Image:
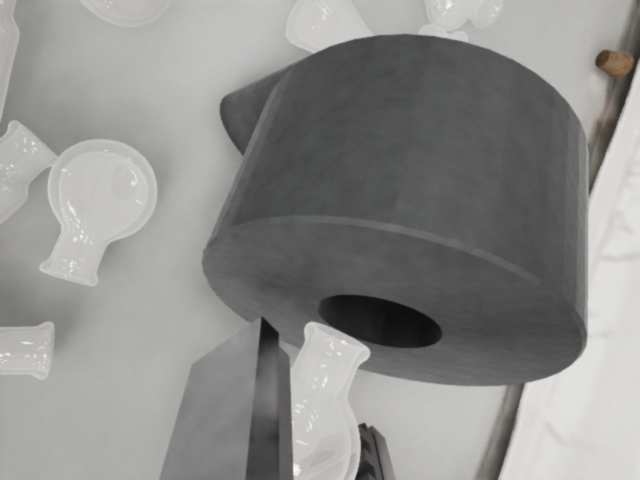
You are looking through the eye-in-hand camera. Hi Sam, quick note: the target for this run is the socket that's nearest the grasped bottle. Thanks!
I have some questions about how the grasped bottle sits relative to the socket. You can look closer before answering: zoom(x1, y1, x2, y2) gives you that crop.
zoom(140, 140, 480, 480)
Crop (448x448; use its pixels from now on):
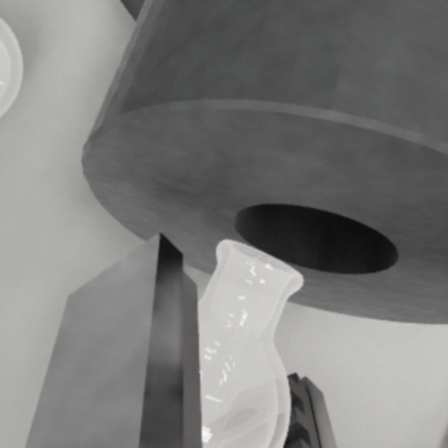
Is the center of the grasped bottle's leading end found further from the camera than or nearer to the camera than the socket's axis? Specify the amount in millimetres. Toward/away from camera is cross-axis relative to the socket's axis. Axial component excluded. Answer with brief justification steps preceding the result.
Leading end at (263, 257), socket at (313, 242)
Gap along the axis ≈ 5.6 mm
Pushed straight in, it lands at (274, 210)
Its miss has a component of 21.4 px nearer to the camera
Scale that way ≈ 3.15 px/mm
Offset = 21.4 / 3.15 = 6.8 mm
So: 6.8 mm nearer
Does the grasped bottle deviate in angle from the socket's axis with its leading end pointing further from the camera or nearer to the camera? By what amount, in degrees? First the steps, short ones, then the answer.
If it were straight, the grasped bottle would be seen about 72° from end-on
It's seen about 83° from end-on
Its tail end leans 83 - 72 = 11° further from the camera, so its leading end points nearer to the camera
So: 11 degrees nearer
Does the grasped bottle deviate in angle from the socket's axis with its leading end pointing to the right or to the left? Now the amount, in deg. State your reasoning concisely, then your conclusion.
Leading end at (263, 257)
10 mm back along its center line: (224, 345)
If it were straight, that would be at (239, 349)
The difference has a component of 16.8 px to the left
At about 9.76 px/mm, that's 16.8 / 9.76 = 1.7 mm
Its tail end leans asin(1.7 / 10) = 10° that way, so its leading end points to the right
So: 10 degrees right
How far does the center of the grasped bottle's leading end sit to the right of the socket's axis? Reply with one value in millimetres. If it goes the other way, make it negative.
-5.2
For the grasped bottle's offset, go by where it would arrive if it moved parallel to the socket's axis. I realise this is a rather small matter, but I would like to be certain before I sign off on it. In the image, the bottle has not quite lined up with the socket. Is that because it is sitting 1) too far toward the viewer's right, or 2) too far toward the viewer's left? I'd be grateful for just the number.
2
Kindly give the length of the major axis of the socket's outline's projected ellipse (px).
170
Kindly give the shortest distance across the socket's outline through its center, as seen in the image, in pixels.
60
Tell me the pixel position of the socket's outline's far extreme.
(305, 267)
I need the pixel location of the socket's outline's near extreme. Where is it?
(323, 210)
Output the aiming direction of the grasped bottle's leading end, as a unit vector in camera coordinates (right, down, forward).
[0.41, -0.87, 0.27]
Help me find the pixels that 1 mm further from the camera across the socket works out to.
2.9
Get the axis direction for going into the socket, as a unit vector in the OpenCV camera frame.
[0.25, -0.85, 0.47]
